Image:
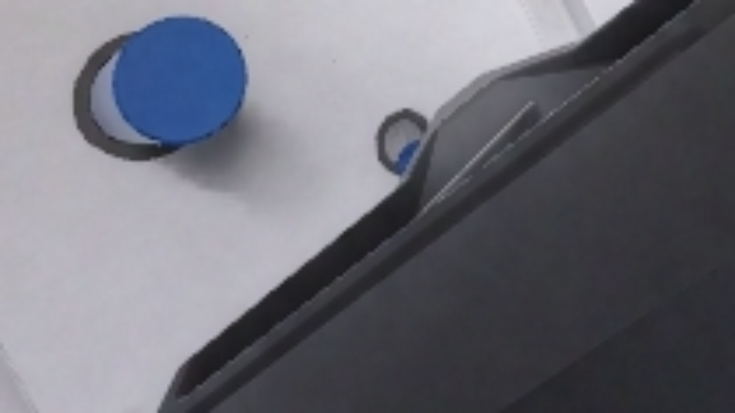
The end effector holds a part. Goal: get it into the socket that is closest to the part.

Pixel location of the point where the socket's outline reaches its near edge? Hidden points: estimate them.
[384, 141]
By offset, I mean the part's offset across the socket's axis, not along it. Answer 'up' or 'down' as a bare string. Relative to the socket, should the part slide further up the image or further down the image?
up
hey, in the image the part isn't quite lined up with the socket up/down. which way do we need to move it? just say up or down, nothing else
up
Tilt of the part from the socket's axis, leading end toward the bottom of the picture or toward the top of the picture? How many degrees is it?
Hard to tell from this view: probably between 5.0 deg down and 53.0 deg down. A closer look or another angle would help.
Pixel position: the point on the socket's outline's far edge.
[426, 143]
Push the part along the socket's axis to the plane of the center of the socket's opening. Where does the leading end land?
[404, 164]
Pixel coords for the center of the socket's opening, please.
[405, 142]
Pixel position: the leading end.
[414, 165]
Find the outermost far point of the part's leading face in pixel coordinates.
[433, 166]
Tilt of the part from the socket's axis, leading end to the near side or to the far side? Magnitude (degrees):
Can't tell exactly from this view: probably between 16.0 deg to the near side and 32.0 deg to the far side. I'd look again from closer, or from another side.
